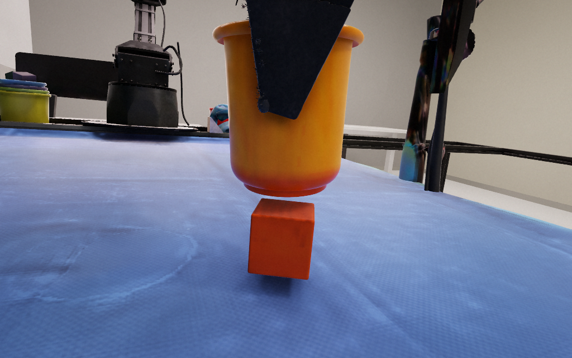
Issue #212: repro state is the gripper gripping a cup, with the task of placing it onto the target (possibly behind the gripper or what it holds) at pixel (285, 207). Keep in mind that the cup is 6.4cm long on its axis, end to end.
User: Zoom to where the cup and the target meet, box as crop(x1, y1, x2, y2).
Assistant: crop(200, 70, 370, 240)
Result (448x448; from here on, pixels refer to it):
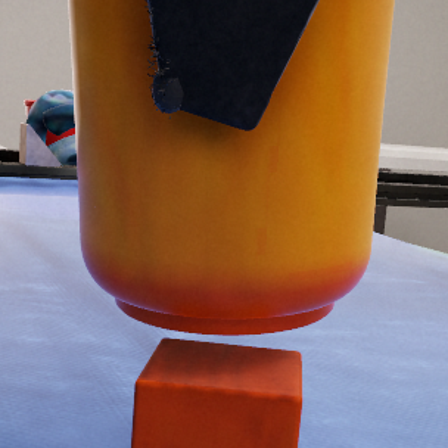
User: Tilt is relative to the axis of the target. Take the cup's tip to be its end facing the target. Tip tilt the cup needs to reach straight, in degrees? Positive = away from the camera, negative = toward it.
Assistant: -4.4°
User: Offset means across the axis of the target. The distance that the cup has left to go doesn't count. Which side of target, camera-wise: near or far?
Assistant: Far.
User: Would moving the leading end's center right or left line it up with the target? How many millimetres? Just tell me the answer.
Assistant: right, 1 mm
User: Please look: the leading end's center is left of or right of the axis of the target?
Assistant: left
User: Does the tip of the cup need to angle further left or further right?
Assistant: Further left
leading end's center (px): [224, 300]
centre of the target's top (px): [225, 363]
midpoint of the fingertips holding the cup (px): [204, 68]
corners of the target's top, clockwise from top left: [160, 335], [303, 349], [304, 398], [132, 380]
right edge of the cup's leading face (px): [334, 302]
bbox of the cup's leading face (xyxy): [115, 271, 333, 336]
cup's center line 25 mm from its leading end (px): [227, 156]
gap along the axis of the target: 7 mm
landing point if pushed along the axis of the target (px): [221, 339]
